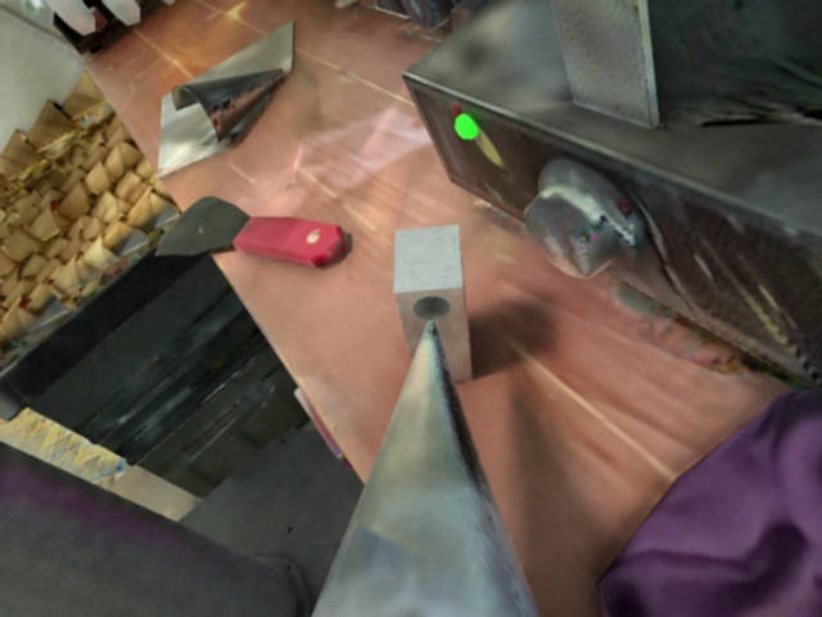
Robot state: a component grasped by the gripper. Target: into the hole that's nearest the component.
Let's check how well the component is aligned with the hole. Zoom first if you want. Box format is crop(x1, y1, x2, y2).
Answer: crop(310, 260, 520, 470)
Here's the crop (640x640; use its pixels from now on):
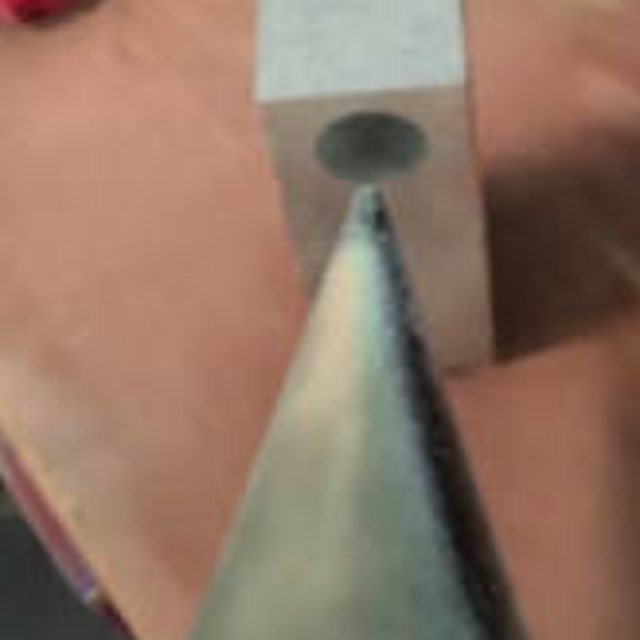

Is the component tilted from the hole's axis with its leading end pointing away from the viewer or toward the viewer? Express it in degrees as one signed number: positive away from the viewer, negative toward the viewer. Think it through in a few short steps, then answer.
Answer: Leading end at (369, 187)
50 mm back along its center line: (365, 455)
If it were straight, that would be at (377, 506)
The difference has a component of 42.2 px toward the viewer
At about 3.91 px/mm, that's 42.2 / 3.91 = 10.8 mm
Its rear end leans asin(10.8 / 50) = 12° that way, so its leading end points away from the viewer
=> +12

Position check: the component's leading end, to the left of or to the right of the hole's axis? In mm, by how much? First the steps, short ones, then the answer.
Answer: Leading end at (369, 187), hole at (371, 148)
Gap along the axis ≈ 2.9 mm
Pushed straight in, it lands at (369, 171)
Its miss has a component of 3.1 px to the left
Scale that way ≈ 7.03 px/mm
Offset = 3.1 / 7.03 = 0.4 mm
=> 0.4 mm left

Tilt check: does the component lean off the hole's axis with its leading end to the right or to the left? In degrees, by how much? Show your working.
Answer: Leading end at (369, 187)
50 mm back along its center line: (365, 455)
If it were straight, that would be at (377, 506)
The difference has a component of 10.1 px to the left
At about 8.16 px/mm, that's 10.1 / 8.16 = 1.2 mm
Its rear end leans asin(1.2 / 50) = 1° that way, so its leading end points to the right
=> 1° right

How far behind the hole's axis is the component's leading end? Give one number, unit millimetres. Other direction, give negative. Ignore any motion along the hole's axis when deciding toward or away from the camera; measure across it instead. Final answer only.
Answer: +5.2

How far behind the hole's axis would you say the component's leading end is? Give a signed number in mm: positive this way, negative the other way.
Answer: +5.2

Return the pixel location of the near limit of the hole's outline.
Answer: (370, 111)

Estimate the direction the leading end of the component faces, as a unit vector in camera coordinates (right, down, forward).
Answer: [0.04, -0.63, 0.78]

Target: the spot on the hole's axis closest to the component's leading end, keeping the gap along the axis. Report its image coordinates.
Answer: (371, 165)
